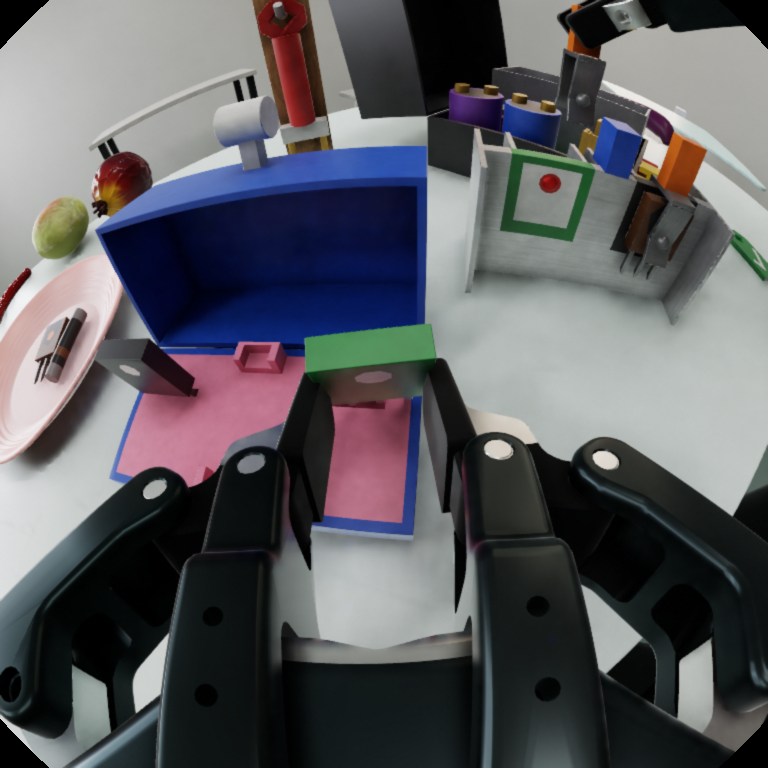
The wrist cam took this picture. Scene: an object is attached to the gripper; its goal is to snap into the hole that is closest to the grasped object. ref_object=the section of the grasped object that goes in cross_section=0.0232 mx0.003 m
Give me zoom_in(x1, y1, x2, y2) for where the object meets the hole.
zoom_in(300, 220, 520, 440)
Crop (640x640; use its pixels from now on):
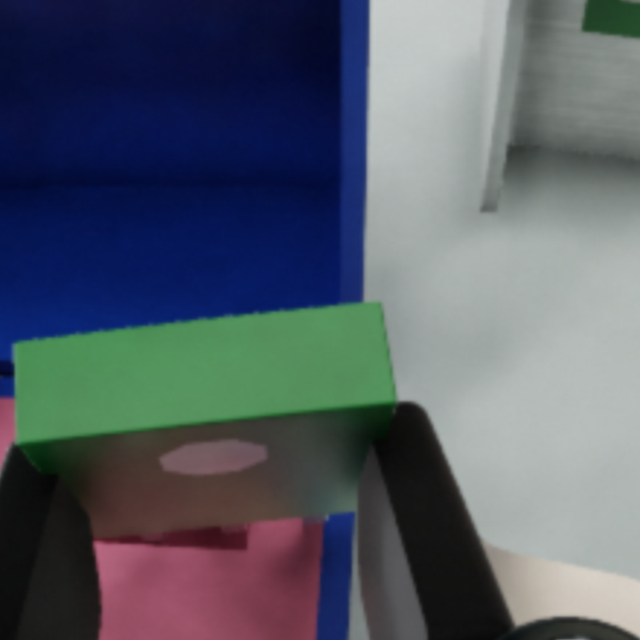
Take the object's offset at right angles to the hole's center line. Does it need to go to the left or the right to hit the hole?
left
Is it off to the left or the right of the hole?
right
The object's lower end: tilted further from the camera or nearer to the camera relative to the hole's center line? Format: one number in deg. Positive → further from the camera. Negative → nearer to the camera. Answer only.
15
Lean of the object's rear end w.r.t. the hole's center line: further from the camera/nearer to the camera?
nearer
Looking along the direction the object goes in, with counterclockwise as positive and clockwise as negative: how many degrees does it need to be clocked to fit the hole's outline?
-10°
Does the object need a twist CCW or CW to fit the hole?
It needs a 10° twist CW.
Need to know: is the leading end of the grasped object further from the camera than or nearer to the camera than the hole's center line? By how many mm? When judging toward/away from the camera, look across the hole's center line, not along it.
2.9 mm nearer
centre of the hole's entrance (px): [154, 532]
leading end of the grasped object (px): [235, 527]
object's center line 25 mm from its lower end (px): [223, 473]
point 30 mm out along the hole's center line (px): [113, 401]
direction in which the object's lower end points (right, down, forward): [0.04, 0.28, 0.96]
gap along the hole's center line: 1.2 mm
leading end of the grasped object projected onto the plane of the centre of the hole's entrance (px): [236, 531]
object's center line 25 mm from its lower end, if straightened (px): [217, 419]
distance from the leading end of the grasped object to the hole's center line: 10.8 mm
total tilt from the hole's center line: 15°
